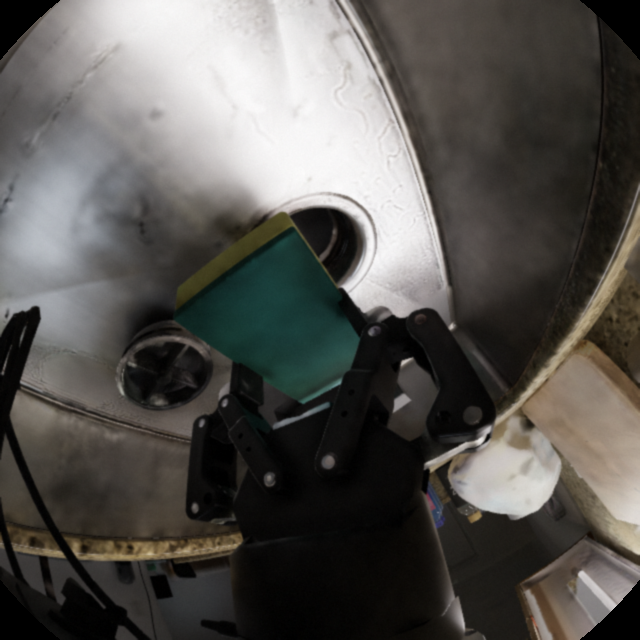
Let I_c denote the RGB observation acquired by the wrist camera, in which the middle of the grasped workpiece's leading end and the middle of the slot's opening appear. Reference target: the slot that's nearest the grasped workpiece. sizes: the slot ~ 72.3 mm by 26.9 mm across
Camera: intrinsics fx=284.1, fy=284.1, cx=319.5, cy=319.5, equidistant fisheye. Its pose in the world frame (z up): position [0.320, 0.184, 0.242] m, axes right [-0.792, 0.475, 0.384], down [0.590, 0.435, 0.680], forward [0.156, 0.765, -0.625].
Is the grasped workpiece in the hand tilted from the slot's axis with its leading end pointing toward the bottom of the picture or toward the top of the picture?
Down
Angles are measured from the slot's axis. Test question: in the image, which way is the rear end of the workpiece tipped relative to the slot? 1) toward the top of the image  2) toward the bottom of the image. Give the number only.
1
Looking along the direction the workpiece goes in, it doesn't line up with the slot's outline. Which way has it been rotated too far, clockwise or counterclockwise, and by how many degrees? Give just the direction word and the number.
clockwise 4
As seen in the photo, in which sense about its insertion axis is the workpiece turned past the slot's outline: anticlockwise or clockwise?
clockwise
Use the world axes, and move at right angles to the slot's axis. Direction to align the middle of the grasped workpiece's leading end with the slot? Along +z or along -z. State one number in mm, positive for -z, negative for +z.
-7
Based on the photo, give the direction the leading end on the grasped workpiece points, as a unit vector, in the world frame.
[0.07, 1.00, 0.07]
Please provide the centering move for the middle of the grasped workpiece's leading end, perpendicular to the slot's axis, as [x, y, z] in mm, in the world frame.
[32.7, 0.0, 7.3]
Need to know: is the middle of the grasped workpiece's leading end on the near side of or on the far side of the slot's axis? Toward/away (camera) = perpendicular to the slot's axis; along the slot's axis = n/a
Near side
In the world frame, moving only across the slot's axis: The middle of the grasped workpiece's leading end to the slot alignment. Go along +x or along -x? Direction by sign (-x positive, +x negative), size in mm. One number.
-33
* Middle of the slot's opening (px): [311, 401]
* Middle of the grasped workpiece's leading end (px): [336, 370]
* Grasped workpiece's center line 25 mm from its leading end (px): [322, 356]
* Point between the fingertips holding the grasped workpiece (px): [293, 319]
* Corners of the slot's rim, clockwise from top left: [273, 409], [340, 364], [355, 390], [283, 436]
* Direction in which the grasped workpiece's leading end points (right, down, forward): [0.45, 0.52, 0.73]
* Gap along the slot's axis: 6 mm
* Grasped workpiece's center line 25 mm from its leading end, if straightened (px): [321, 359]
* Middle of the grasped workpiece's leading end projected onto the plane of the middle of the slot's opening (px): [340, 372]
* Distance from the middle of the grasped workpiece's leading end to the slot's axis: 33 mm
